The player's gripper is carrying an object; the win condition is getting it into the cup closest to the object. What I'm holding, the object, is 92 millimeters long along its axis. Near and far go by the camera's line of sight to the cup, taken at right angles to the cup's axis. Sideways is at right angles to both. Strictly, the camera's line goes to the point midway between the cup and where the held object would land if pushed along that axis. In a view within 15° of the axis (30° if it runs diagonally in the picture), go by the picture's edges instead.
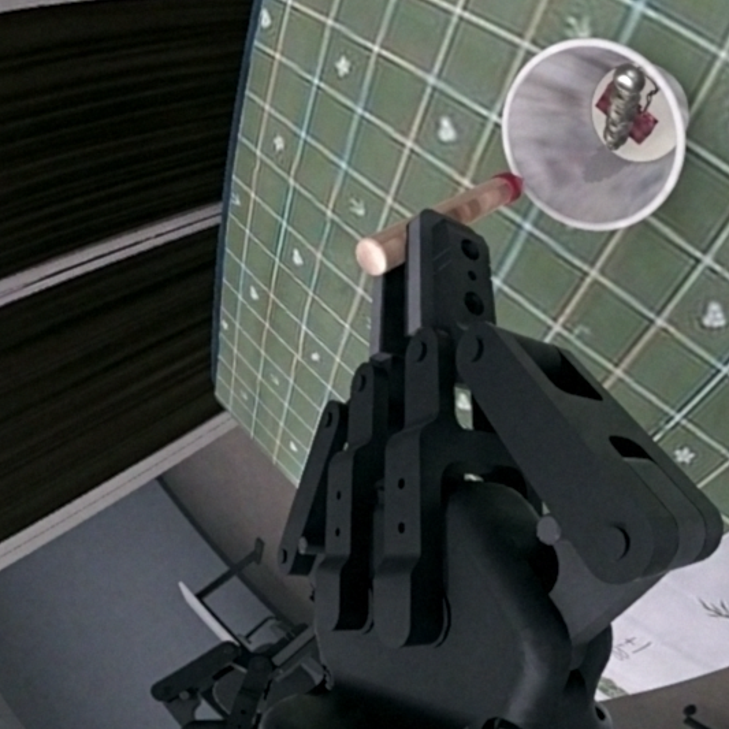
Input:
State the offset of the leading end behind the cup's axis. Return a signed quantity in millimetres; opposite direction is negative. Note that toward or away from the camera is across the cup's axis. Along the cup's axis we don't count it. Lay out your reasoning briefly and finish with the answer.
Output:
Leading end at (522, 179), cup at (587, 137)
Gap along the axis ≈ 0.8 mm
Pushed straight in, it lands at (523, 178)
Its miss has a component of 75.5 px away from the viewer
Scale that way ≈ 2.3 px/mm
Offset = 75.5 / 2.3 = 32.8 mm
Final answer: 32.8

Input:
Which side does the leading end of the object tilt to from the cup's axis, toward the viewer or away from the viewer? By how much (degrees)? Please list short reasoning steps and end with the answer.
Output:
Leading end at (522, 179)
50 mm back along its center line: (455, 213)
If it were straight, that would be at (454, 215)
The difference has a component of 1.6 px toward the viewer
At about 2.42 px/mm, that's 1.6 / 2.42 = 0.7 mm
Its rear end leans asin(0.7 / 50) = 1° that way, so its leading end points away from the viewer
Final answer: 1 degree away

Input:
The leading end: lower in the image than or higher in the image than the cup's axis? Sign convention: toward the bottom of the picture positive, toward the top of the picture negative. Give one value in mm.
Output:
3.2
